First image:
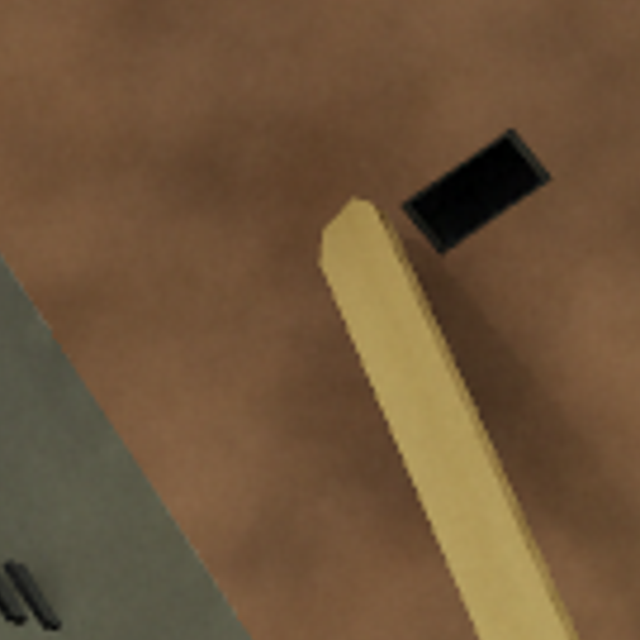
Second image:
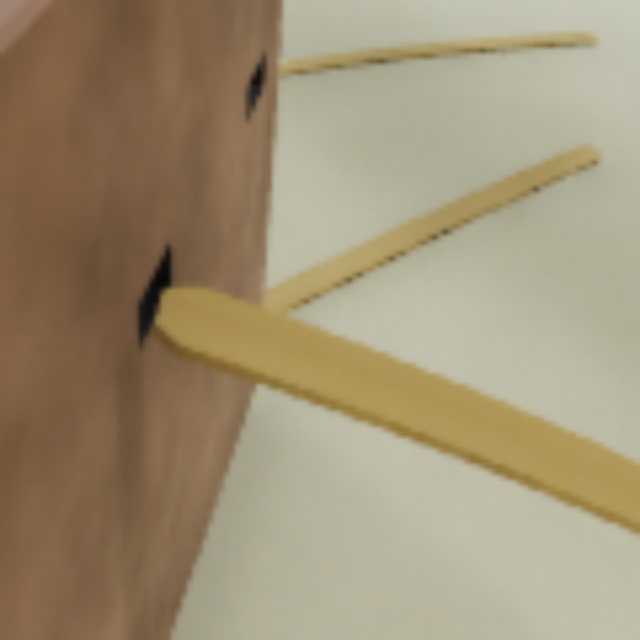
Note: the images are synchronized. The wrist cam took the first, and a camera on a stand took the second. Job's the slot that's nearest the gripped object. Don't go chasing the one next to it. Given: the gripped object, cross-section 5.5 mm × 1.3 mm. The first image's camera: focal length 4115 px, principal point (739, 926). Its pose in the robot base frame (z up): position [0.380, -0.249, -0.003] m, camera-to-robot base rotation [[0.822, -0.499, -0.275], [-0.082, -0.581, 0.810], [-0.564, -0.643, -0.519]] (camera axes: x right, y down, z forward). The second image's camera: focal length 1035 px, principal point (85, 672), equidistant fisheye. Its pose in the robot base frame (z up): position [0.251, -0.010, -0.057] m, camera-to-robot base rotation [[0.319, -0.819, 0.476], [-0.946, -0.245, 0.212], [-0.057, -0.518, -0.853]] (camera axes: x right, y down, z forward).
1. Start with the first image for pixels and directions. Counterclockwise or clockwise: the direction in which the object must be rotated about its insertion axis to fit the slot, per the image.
clockwise

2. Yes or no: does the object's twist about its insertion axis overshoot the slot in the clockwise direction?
No

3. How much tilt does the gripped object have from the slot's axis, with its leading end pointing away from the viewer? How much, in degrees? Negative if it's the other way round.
-10

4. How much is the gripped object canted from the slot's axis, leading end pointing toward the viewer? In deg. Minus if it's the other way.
+10

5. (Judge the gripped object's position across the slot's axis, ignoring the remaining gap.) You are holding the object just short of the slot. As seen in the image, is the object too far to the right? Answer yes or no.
No

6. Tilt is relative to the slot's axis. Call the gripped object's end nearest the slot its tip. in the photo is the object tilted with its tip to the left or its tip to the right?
left

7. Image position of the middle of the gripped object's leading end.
(345, 218)

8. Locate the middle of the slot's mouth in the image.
(476, 192)

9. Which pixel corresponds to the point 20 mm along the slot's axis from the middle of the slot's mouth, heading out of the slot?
(485, 329)

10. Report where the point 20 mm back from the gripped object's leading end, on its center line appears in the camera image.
(422, 396)

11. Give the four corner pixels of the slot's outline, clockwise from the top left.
(409, 203), (507, 136), (542, 180), (445, 247)

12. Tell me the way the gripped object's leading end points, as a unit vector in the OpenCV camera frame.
[-0.31, -0.68, 0.66]

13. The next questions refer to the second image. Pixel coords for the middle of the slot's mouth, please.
(155, 293)

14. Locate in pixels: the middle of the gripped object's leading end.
(157, 310)

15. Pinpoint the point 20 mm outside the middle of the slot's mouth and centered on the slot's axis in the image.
(414, 345)

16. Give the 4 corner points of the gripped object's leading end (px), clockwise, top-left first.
(167, 279), (151, 331), (147, 342), (163, 290)

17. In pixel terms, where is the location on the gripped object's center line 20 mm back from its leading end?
(424, 406)

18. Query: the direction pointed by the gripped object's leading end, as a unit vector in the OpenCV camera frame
[-0.95, -0.29, -0.07]

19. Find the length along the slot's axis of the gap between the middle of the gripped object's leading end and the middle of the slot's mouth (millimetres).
2.3

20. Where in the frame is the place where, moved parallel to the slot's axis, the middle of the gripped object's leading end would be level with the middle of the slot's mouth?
(124, 305)

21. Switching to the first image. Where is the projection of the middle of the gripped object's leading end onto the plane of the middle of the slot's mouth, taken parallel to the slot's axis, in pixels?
(345, 203)

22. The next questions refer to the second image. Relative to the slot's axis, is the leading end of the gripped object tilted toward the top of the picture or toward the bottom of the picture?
Up

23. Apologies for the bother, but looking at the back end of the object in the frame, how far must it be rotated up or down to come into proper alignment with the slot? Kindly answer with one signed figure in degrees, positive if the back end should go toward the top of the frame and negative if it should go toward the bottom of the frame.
+8°
